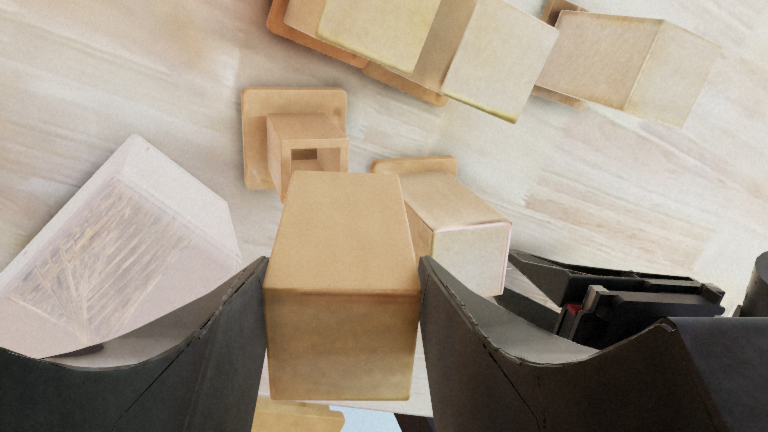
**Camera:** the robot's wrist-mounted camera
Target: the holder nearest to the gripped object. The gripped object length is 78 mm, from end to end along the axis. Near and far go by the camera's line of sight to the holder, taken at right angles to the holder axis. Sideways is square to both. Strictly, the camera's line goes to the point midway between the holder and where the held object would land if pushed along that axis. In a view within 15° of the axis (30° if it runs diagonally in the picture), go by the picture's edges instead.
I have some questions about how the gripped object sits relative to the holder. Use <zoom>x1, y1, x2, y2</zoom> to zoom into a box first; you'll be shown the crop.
<zoom>250, 100, 540, 390</zoom>
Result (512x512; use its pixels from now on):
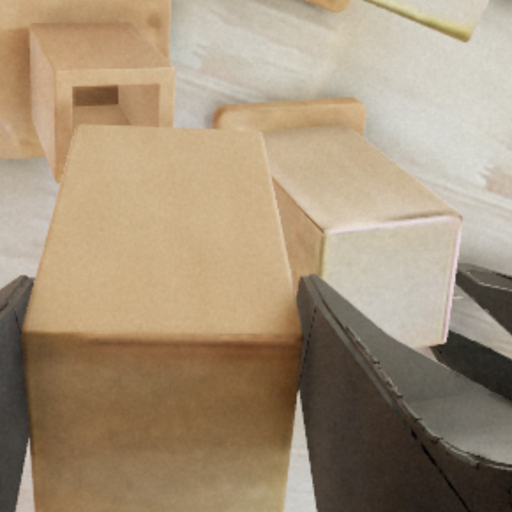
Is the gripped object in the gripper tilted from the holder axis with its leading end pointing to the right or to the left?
Right
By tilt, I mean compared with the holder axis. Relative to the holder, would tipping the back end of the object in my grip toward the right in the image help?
Yes
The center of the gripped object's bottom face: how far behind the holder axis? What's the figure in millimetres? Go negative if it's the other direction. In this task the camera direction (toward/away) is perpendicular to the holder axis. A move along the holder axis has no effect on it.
12
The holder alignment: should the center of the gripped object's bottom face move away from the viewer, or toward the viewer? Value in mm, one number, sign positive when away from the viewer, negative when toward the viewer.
-12
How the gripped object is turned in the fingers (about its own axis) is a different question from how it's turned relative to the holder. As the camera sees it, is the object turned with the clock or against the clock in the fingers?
with
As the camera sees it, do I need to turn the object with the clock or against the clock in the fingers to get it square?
against
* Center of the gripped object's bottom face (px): [167, 209]
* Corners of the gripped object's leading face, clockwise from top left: [74, 123], [263, 129], [251, 286], [79, 283]
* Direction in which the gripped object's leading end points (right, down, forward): [-0.06, -0.47, 0.88]
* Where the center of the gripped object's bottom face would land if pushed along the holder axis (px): [138, 162]
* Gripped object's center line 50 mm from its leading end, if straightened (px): [235, 317]
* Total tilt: 15.6°
